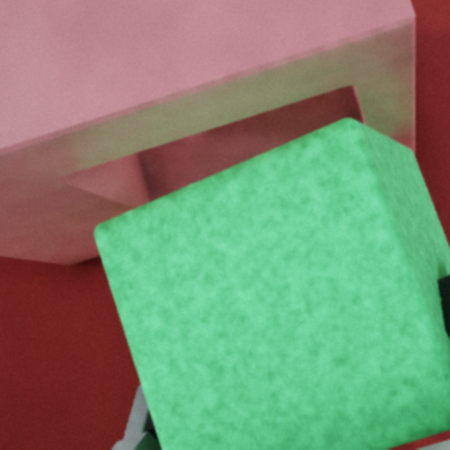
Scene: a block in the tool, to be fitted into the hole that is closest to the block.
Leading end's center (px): (267, 181)
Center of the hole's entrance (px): (237, 161)
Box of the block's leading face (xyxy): [87, 112, 411, 227]
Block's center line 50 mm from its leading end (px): (345, 402)
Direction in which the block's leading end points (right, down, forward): [-0.34, -0.93, 0.14]
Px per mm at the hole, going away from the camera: 1.1
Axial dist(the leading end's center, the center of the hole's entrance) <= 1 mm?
No
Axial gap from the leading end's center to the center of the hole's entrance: 5.7 mm
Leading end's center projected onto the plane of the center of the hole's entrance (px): (260, 157)
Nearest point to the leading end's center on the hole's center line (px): (244, 185)
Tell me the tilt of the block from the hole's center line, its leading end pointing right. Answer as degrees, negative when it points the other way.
-3
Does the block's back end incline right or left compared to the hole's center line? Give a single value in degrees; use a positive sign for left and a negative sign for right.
-3
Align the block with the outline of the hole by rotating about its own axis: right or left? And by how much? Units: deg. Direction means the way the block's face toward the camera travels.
Right, 12°
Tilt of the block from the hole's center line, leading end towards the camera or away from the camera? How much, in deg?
Towards, 1°
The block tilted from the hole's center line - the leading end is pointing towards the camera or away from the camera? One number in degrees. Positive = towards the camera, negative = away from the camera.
1
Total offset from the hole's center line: 5.7 mm
